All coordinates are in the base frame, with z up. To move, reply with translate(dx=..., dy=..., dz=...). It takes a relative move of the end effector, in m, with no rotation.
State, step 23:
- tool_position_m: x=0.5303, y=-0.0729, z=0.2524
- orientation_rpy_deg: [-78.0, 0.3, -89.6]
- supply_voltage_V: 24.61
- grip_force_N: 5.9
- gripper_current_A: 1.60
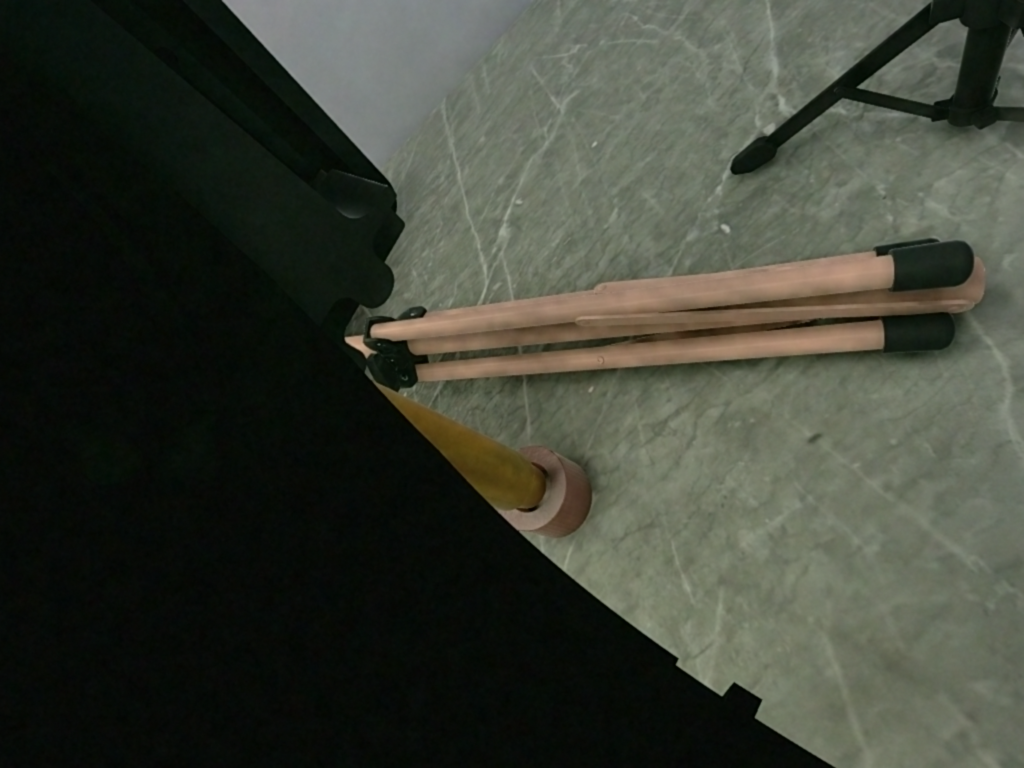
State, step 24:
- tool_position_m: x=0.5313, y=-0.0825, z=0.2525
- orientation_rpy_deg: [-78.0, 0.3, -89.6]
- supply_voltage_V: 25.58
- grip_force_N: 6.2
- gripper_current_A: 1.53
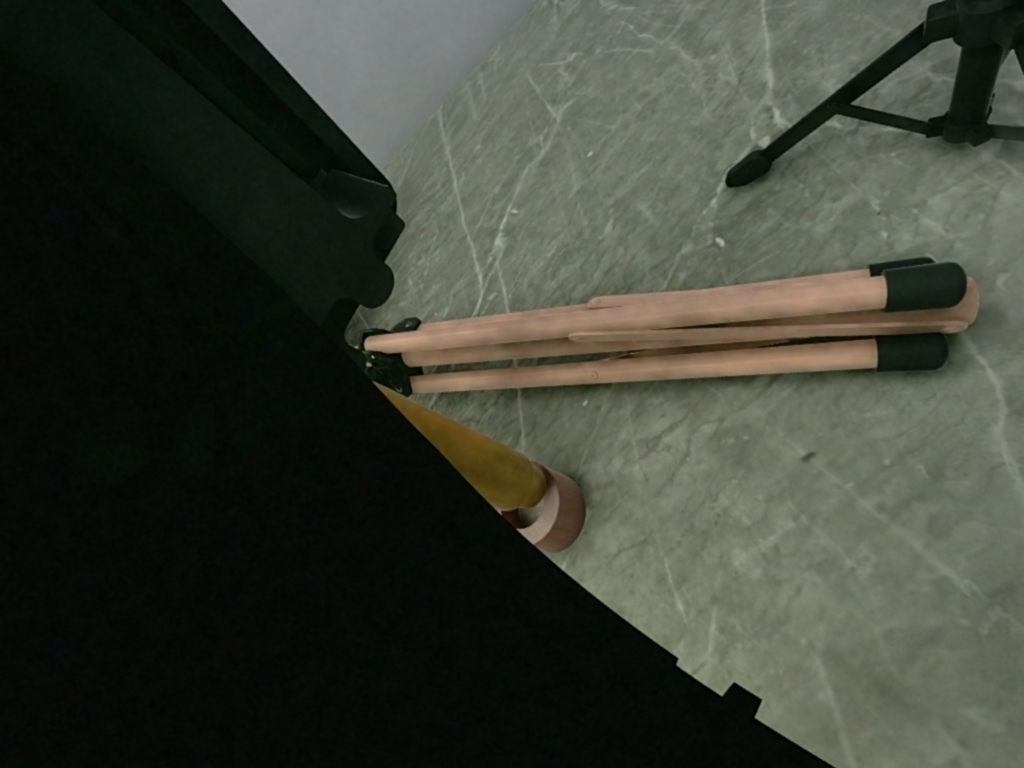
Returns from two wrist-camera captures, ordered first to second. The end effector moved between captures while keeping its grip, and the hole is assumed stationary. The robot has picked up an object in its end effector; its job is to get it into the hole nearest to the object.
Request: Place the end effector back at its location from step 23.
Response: translate(dx=-0.0010, dy=0.0096, dz=-0.0001)
